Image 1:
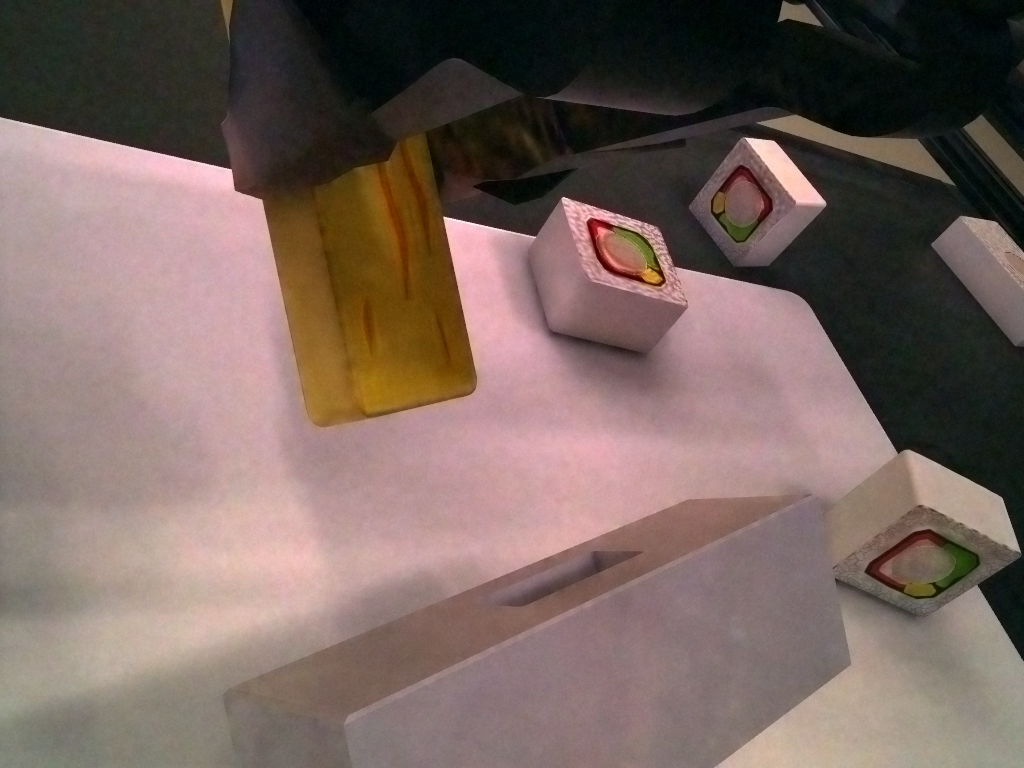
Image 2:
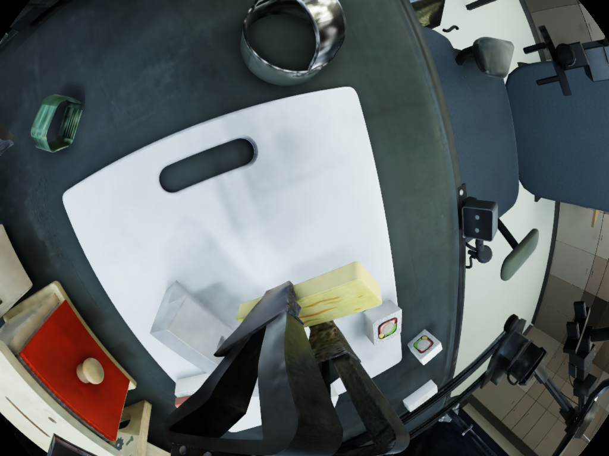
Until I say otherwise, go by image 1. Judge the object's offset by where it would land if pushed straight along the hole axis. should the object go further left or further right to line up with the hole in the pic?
further right
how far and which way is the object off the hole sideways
17.9 mm left
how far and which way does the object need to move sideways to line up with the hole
17.9 mm right
